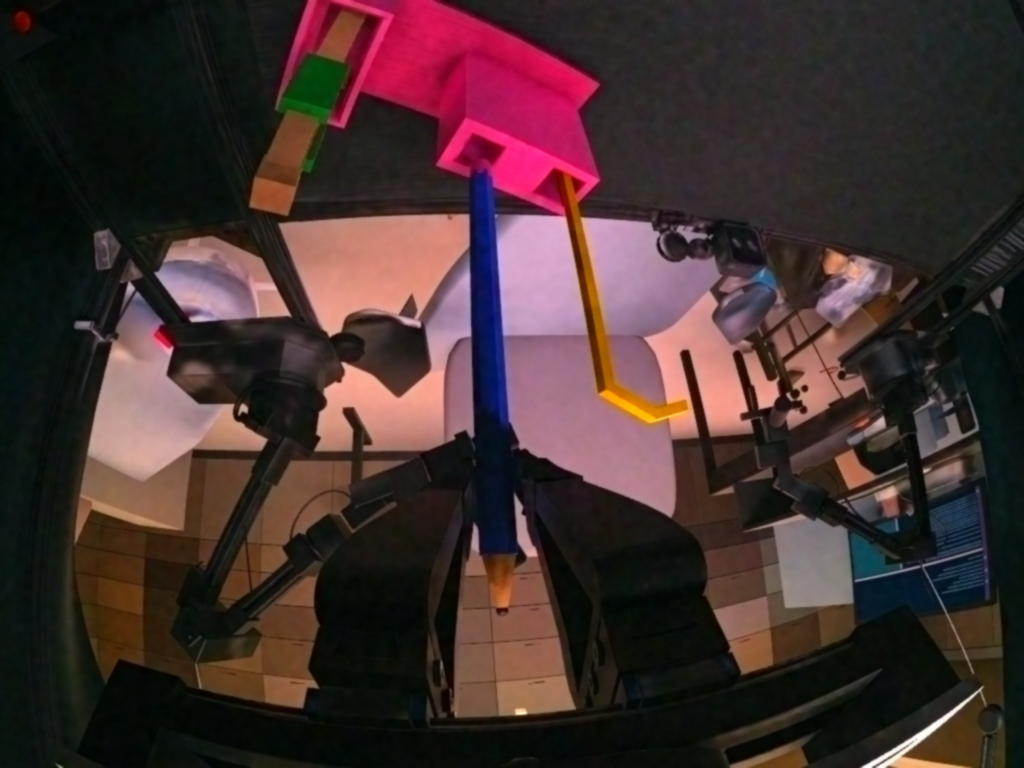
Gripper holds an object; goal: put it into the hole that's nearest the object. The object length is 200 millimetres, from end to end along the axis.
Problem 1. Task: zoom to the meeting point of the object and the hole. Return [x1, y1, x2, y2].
[410, 120, 530, 240]
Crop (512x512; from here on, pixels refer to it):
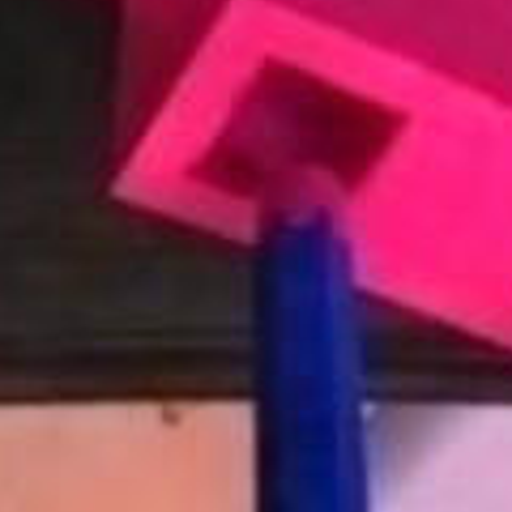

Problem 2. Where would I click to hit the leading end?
[300, 195]

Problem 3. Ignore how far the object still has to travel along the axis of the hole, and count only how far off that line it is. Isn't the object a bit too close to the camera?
No

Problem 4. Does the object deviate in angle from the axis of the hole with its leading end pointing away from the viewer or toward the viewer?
Away

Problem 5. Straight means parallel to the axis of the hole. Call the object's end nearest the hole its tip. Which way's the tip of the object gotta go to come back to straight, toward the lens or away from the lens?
Toward

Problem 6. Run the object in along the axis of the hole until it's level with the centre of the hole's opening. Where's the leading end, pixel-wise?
[298, 156]

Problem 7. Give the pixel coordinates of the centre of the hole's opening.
[296, 144]

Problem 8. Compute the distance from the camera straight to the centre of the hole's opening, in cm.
24.6 cm

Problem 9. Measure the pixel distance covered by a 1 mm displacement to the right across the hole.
8.3

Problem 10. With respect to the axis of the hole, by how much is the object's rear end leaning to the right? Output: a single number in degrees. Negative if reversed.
0

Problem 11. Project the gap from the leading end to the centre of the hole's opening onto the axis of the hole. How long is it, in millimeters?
7.8 mm

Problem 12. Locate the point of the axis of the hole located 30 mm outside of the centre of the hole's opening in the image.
[302, 302]
